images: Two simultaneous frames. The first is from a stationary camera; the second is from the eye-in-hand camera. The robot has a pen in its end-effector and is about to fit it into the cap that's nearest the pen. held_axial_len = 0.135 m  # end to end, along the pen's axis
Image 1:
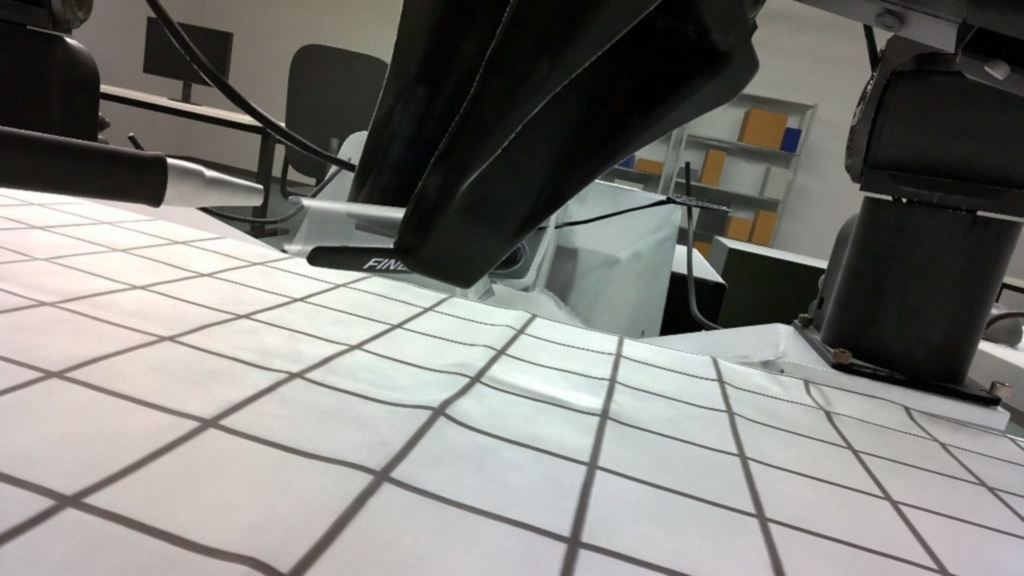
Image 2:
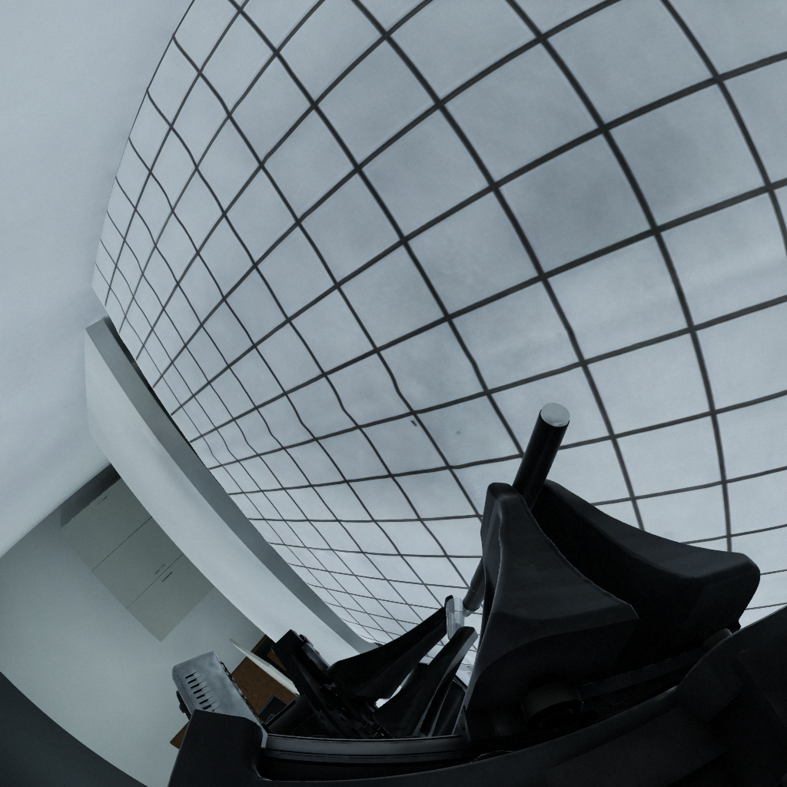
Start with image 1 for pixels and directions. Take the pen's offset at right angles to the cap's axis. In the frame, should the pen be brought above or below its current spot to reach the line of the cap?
Below

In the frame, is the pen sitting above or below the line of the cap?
Above

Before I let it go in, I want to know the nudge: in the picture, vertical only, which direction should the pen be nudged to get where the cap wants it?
Down

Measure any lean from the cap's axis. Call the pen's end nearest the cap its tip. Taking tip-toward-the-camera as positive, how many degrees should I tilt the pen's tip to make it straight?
-10 degrees

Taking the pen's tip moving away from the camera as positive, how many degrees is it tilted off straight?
-10°

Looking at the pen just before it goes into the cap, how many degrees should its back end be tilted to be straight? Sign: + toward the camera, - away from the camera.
+10°

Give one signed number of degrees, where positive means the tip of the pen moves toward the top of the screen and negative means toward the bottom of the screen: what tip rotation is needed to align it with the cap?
3

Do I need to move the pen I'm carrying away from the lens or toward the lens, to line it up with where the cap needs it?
I need to move it toward the lens.

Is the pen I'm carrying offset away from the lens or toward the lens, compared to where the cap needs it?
It's offset away from the lens.

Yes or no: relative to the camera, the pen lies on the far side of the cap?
Yes
